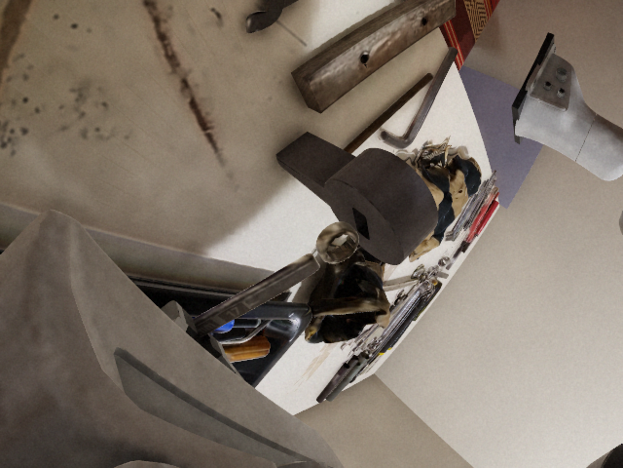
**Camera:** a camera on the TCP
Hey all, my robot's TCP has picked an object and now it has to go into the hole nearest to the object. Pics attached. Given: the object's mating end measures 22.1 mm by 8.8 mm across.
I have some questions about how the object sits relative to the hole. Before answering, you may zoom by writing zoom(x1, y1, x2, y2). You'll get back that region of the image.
zoom(170, 140, 390, 360)
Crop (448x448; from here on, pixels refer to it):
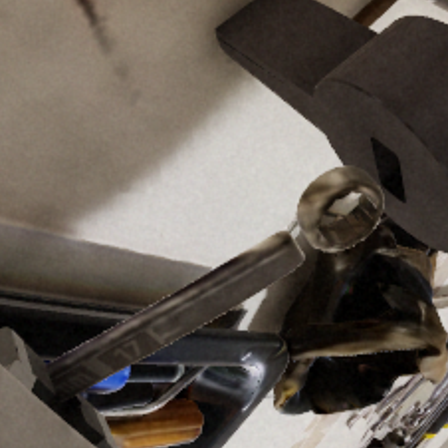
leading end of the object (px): (377, 185)
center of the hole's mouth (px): (388, 171)
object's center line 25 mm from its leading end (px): (292, 238)
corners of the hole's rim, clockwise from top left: (369, 133), (398, 155), (406, 206), (380, 185)
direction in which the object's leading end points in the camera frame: [0.85, -0.52, 0.04]
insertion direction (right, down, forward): [0.74, -0.64, 0.20]
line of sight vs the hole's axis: 71°
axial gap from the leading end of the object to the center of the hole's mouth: 7 mm
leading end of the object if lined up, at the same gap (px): (370, 188)
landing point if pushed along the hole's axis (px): (396, 168)
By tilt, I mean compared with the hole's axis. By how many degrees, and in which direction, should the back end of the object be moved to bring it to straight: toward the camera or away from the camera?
8°, toward the camera
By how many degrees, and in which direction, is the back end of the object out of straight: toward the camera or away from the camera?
8°, away from the camera
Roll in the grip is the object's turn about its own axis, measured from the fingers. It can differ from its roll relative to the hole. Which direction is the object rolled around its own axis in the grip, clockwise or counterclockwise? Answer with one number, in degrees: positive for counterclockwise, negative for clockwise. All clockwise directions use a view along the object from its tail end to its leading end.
-10
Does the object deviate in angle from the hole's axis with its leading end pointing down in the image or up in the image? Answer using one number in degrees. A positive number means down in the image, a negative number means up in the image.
10
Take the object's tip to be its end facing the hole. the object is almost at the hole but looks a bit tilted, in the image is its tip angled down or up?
its tip is angled down.
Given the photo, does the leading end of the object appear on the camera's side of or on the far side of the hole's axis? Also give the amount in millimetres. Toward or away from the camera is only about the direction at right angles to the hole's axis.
6 mm to the camera's side
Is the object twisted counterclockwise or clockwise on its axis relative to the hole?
counterclockwise
